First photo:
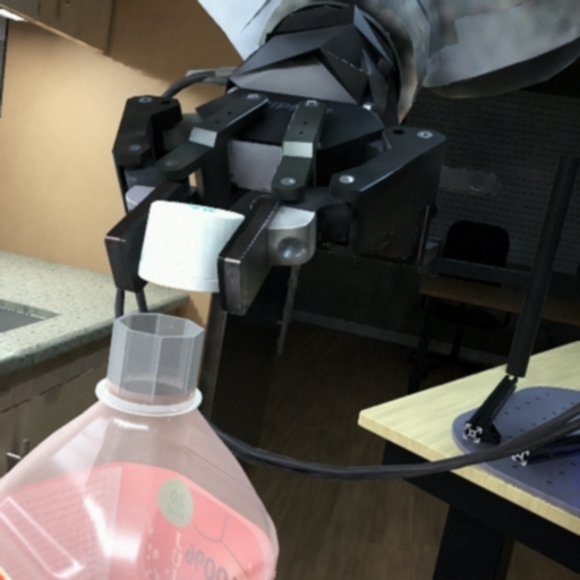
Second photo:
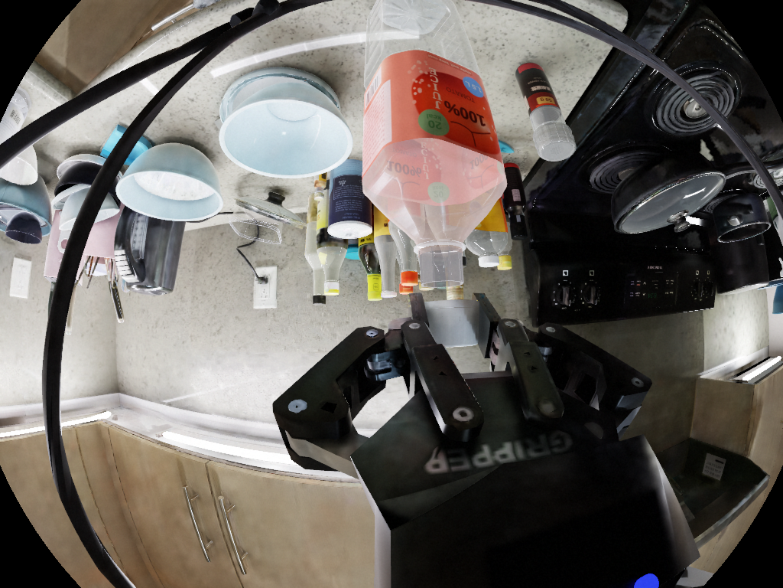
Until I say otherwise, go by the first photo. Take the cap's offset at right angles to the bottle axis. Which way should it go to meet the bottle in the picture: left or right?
Left
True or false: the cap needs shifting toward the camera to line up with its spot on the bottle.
True
